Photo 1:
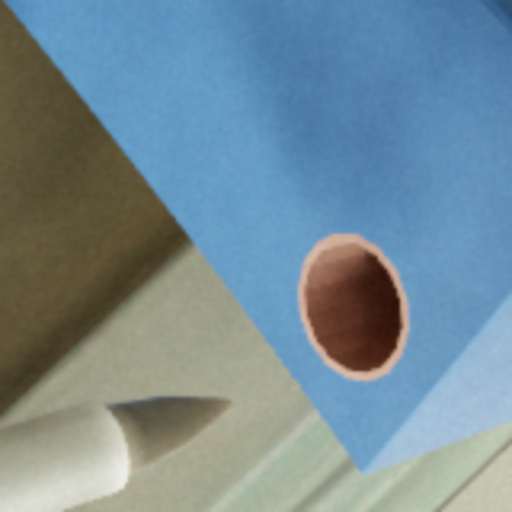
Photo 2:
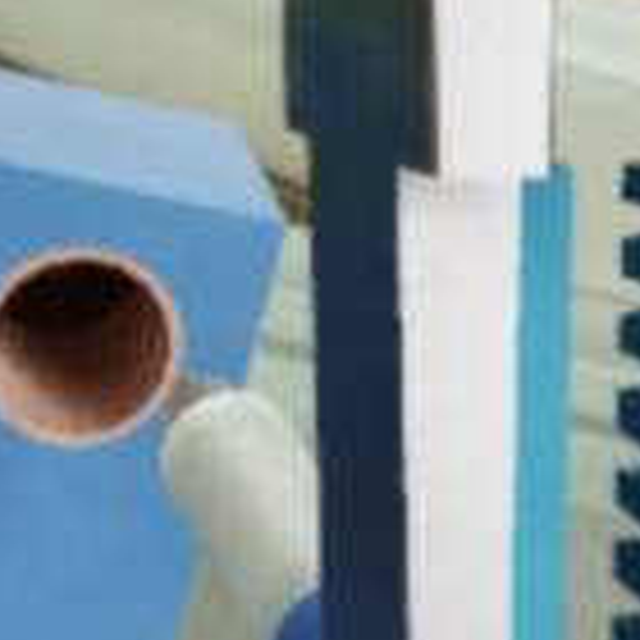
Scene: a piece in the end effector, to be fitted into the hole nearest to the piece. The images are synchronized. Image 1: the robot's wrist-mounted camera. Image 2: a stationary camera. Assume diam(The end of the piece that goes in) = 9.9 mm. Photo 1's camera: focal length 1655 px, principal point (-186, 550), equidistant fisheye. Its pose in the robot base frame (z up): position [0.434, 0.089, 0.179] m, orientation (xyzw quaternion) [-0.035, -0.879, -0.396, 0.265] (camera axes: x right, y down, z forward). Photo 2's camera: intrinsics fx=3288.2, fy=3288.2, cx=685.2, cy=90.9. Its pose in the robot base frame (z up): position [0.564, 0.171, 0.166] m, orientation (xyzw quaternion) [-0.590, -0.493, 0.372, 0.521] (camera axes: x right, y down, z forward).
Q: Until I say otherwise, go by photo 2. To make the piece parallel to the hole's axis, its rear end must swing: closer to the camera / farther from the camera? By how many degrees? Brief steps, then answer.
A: Leading end at (180, 378)
30 mm back along its center line: (268, 522)
If it were straight, that would be at (220, 497)
The difference has a component of 39.1 px farther from the camera
At about 13.53 px/mm, that's 39.1 / 13.53 = 2.9 mm
Its rear end leans asin(2.9 / 30) = 6° that way, so its leading end points closer to the camera
=> 6° closer

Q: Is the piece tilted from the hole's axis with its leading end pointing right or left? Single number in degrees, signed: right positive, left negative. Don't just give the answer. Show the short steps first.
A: Leading end at (180, 378)
30 mm back along its center line: (268, 522)
If it were straight, that would be at (220, 497)
The difference has a component of 40.1 px right
At about 14.47 px/mm, that's 40.1 / 14.47 = 2.8 mm
Its rear end leans asin(2.8 / 30) = 5° that way, so its leading end points left
=> -5

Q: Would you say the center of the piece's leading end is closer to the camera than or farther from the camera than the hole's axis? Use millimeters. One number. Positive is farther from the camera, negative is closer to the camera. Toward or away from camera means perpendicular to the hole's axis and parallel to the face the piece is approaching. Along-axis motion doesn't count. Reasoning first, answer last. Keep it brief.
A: Photo 2: leading end at (180, 378), hole at (79, 347)
Photo 1: leading end at (230, 403), hole at (352, 307)
Let g be the gap along the axis, d the offset away from photo 2's camera, and s the offset to the right in photo 2
s ≈ 7.1 mm
In photo 2 it looks 4.2 mm out along the axis: 0.27 g + 0.96 d - 0.04 s = 4.2
In photo 1 it looks 15.8 mm out along the axis: 0.69 g + 0.61 d + 0.38 s = 15.8
Solving: g = 19.8 mm, d = -0.9 mm
=> -0.9

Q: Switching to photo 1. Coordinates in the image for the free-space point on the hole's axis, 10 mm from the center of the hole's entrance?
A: (292, 323)

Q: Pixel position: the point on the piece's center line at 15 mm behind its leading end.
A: (117, 441)

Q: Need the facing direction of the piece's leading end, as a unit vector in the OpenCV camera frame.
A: [0.90, -0.30, 0.32]

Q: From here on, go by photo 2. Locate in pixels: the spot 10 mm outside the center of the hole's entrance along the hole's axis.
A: (86, 380)

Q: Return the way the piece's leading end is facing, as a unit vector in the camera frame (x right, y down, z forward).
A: [-0.34, -0.26, 0.90]

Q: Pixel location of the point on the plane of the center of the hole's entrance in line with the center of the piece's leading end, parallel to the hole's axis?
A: (159, 313)

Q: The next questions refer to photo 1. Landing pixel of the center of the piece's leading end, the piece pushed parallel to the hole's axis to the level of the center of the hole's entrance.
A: (349, 366)
